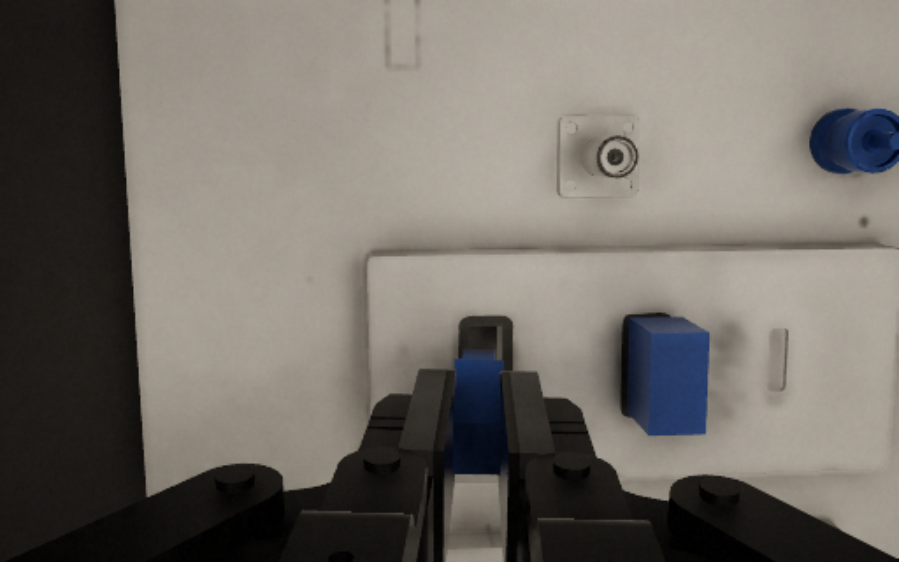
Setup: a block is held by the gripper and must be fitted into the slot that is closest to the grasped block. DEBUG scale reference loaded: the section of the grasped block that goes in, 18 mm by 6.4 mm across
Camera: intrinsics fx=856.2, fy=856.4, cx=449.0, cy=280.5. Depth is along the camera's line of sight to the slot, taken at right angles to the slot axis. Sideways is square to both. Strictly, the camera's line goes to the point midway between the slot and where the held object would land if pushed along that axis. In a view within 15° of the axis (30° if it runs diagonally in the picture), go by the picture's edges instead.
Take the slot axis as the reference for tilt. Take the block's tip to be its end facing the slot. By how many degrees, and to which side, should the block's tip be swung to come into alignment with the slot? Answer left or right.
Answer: 8 degrees, left
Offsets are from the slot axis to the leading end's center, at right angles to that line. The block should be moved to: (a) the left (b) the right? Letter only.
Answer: b
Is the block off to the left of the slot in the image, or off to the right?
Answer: It's off to the left.
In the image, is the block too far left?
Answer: Yes
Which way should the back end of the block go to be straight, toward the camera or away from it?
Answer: Toward the camera, by 3°.
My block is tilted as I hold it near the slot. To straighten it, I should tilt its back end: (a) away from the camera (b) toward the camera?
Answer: b
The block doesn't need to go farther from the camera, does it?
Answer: No, it doesn't.
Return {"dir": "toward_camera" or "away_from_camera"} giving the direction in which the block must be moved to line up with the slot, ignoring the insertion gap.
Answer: {"dir": "toward_camera"}
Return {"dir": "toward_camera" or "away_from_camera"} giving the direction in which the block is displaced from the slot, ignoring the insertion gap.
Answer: {"dir": "away_from_camera"}
